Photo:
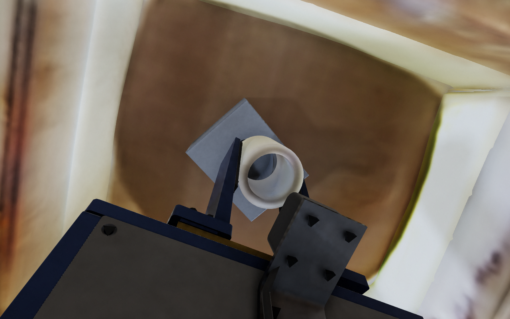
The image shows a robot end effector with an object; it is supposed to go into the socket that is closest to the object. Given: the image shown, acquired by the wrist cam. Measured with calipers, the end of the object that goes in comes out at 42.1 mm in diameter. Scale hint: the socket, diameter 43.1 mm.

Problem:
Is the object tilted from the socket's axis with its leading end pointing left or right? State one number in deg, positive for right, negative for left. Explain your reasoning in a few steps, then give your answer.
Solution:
Leading end at x=258, y=161
30 mm back along its center line: x=266, y=170
If it were straight, that would be at x=262, y=172
The difference has a component of 4.0 px right
At about 1.43 px/mm, that's 4.0 / 1.43 = 2.8 mm
Its tail end leans asin(2.8 / 30) = 5° that way, so its leading end points left
Answer: -5
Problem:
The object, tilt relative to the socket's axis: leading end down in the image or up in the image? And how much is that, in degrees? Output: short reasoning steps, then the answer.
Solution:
Leading end at x=258, y=161
30 mm back along its center line: x=266, y=170
If it were straight, that would be at x=262, y=172
The difference has a component of 1.9 px up in the image
At about 1.38 px/mm, that's 1.9 / 1.38 = 1.4 mm
Its tail end leans asin(1.4 / 30) = 3° that way, so its leading end points down in the image
Answer: down, 3 deg
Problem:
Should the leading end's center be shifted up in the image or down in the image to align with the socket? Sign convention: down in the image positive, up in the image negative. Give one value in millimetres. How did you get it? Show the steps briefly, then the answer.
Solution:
Leading end at x=258, y=161, socket at x=249, y=162
Gap along the axis ≈ 22.4 mm
Pushed straight in, it lands at x=256, y=155
Its miss has a component of 7.7 px up in the image
Scale that way ≈ 1.1 px/mm
Offset = 7.7 / 1.1 = 7.0 mm
Answer: 7.0
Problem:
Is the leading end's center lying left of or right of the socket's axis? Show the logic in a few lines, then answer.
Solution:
Leading end at x=258, y=161, socket at x=249, y=162
Gap along the axis ≈ 22.4 mm
Pushed straight in, it lands at x=256, y=155
Its miss has a component of 6.1 px right
Scale that way ≈ 1.13 px/mm
Offset = 6.1 / 1.13 = 5.4 mm
Answer: right
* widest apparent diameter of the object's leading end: 53 px
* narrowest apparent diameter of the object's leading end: 50 px
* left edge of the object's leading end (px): x=232, y=162
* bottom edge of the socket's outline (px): x=250, y=186
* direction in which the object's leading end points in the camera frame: [-0.17, -0.20, 0.96]
